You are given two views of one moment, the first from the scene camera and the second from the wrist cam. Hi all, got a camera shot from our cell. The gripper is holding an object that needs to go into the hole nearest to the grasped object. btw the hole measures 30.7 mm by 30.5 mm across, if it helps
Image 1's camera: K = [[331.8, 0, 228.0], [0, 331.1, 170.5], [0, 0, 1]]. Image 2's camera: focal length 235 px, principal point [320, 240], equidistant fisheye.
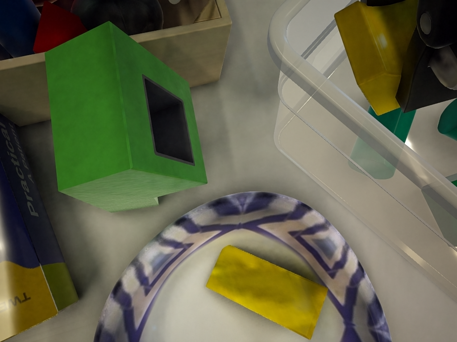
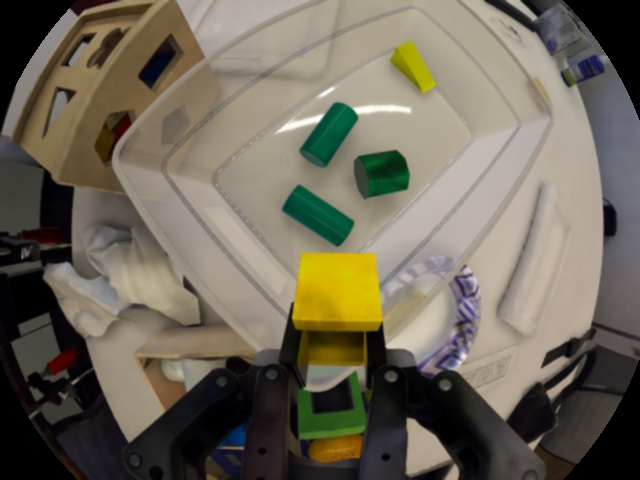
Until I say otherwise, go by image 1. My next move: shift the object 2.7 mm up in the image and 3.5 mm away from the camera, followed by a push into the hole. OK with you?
No. That move goes the wrong way. Swing the object's tail end 7.3° down in the image and 10.4° away from the camera, pivoting on its leading end. Twist it 9.0° counterclockwise, as seen from its tail end. Move the object 2.7 mm up in the image and 3.5 mm toward the camera. Then guide it straight in.
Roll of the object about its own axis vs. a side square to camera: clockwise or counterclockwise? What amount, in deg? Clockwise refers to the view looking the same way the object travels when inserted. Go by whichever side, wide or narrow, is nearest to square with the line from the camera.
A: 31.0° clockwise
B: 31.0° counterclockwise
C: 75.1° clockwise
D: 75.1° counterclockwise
A
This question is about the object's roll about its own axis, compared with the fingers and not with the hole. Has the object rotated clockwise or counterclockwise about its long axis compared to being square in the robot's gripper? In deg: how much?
0.0°
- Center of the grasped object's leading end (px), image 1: [356, 68]
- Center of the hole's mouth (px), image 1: [170, 123]
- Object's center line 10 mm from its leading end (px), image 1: [385, 54]
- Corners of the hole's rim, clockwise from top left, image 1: [144, 77], [182, 101], [193, 163], [156, 151]
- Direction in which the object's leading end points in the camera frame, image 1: [-0.81, 0.32, 0.50]
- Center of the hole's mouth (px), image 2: [331, 394]
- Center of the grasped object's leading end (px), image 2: [335, 341]
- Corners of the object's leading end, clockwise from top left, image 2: [311, 317], [361, 318], [362, 366], [307, 365]
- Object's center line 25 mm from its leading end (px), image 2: [336, 323]
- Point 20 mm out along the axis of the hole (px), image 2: [332, 385]
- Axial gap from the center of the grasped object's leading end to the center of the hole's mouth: 75.4 mm
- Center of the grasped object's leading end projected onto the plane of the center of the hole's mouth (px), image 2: [332, 389]
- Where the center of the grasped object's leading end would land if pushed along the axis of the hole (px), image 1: [176, 128]
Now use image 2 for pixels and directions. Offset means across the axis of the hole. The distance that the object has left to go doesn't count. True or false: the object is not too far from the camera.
False
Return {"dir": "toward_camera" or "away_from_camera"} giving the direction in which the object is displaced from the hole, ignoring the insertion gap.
{"dir": "away_from_camera"}
